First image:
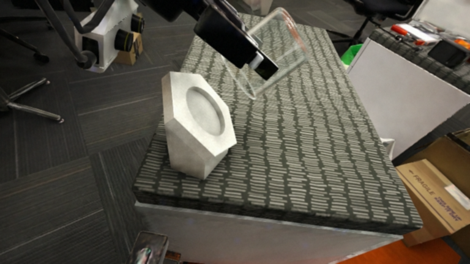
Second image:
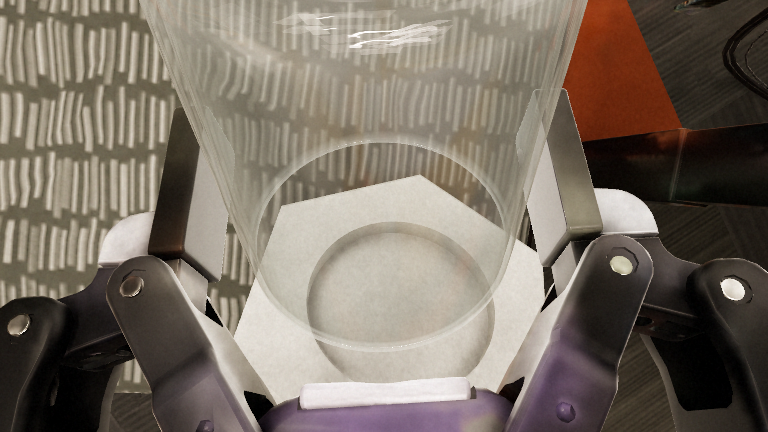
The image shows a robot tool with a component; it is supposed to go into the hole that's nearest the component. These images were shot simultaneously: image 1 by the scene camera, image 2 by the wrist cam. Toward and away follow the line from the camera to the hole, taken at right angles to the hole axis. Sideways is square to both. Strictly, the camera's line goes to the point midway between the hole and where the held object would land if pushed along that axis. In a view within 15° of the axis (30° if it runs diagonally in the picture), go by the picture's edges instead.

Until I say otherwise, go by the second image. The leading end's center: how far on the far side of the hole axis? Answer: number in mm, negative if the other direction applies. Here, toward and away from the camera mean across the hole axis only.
-13.6
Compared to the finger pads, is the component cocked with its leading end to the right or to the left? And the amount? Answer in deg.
0 degrees
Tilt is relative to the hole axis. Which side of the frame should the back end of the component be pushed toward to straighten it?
Right
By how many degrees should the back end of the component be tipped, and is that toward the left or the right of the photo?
8°, toward the right.
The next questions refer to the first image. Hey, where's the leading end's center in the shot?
(238, 75)
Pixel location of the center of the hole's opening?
(207, 110)
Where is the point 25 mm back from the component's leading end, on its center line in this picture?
(253, 64)
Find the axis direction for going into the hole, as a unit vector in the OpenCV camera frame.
[-0.79, 0.43, 0.44]
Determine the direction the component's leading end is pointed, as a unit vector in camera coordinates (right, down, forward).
[-0.79, 0.51, 0.33]
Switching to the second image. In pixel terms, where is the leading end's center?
(380, 229)
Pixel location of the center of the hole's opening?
(402, 298)
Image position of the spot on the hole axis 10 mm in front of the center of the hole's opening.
(405, 288)
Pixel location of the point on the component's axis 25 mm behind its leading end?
(377, 175)
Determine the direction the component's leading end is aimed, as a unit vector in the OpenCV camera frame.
[0.02, 0.60, 0.80]
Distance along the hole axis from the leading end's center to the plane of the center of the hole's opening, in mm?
67.5 mm
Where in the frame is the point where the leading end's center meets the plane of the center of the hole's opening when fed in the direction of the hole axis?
(363, 317)
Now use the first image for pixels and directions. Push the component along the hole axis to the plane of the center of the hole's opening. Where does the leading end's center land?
(203, 99)
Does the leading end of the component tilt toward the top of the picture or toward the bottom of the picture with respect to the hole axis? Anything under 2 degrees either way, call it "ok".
down
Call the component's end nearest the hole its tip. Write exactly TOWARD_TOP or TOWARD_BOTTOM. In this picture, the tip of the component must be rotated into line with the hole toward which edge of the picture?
TOWARD_TOP
